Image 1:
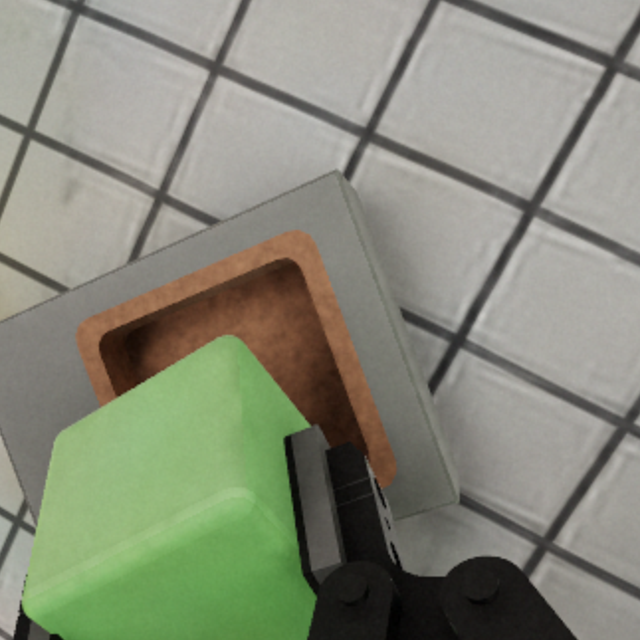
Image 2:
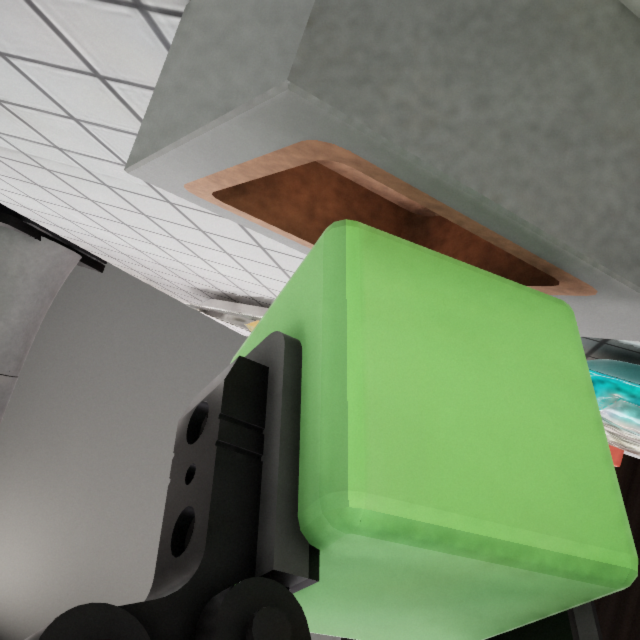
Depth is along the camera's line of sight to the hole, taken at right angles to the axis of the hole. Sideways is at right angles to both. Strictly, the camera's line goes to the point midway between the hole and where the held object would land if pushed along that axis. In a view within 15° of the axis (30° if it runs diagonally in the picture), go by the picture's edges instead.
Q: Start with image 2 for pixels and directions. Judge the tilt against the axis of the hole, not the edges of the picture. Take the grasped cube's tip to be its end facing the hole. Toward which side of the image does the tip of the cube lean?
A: Left
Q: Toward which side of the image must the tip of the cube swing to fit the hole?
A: Right
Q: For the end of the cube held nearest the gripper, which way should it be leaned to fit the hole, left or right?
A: left
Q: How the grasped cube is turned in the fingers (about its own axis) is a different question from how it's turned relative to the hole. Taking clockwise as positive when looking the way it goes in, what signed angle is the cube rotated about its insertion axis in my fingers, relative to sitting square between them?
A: -9°
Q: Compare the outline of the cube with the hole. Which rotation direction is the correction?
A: Clockwise
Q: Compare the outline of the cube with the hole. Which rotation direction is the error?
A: Counterclockwise
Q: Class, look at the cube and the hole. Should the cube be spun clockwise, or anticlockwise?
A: clockwise
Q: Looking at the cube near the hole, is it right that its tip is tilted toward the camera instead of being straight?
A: No
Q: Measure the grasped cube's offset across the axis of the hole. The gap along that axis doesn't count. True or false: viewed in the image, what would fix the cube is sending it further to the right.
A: False
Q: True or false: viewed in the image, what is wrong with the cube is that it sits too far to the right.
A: True
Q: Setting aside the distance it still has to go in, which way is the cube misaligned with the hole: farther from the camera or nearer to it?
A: Nearer
